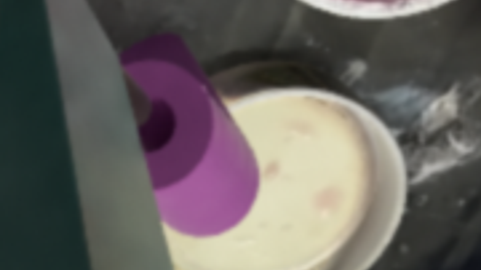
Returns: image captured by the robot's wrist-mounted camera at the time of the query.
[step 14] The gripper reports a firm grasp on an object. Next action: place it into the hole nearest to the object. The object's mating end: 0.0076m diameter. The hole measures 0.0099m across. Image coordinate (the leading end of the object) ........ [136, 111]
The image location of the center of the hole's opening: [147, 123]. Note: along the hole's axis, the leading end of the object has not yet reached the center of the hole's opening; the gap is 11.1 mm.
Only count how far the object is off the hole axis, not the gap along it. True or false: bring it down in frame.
False
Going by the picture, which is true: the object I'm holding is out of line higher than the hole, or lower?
lower
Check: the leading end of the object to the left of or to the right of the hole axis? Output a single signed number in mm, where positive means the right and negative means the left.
1
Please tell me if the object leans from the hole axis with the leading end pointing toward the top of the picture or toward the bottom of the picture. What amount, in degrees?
Can't tell exactly from this view: probably between 31° up and 4° down. A closer look or another angle would help.
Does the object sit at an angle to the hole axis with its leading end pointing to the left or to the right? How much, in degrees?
Hard to tell from this view: probably between 10° left and 25° right. A closer look or another angle would help.
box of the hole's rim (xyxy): [119, 95, 175, 152]
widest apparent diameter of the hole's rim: 58 px
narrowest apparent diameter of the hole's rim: 55 px
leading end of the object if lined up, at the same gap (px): [128, 104]
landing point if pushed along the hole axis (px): [155, 130]
